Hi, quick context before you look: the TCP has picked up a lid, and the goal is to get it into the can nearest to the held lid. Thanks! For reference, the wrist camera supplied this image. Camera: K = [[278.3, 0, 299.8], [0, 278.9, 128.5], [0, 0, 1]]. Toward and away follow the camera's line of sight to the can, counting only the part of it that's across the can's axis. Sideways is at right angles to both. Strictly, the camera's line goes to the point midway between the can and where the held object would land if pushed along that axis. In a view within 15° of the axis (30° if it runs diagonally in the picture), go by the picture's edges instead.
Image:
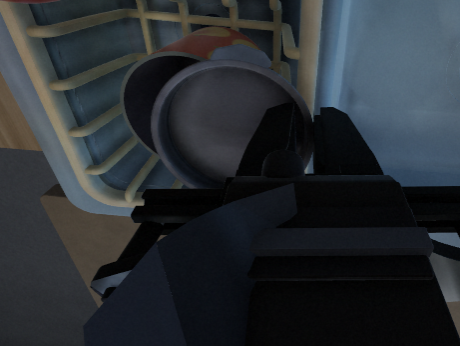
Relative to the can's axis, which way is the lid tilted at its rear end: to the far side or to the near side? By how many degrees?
Near side, 7 deg

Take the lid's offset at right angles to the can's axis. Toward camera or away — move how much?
16 mm away from the camera.

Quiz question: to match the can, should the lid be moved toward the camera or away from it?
Away from it

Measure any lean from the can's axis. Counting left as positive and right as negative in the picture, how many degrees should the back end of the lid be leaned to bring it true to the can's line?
2°

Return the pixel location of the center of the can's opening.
(188,118)

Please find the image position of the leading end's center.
(237,130)

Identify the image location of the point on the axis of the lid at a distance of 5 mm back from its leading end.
(235,135)

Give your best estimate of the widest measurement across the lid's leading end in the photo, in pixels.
140 px

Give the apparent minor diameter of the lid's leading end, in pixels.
121 px

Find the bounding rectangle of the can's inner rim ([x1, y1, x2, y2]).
[124, 54, 252, 169]

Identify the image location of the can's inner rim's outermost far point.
(164,158)

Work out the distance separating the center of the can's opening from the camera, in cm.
14.1 cm

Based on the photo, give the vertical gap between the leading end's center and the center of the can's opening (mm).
10 mm

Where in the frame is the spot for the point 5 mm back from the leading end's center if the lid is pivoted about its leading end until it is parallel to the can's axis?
(234,136)

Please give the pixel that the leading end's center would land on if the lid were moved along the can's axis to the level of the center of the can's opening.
(243,119)

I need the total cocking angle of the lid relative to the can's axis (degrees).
7 deg
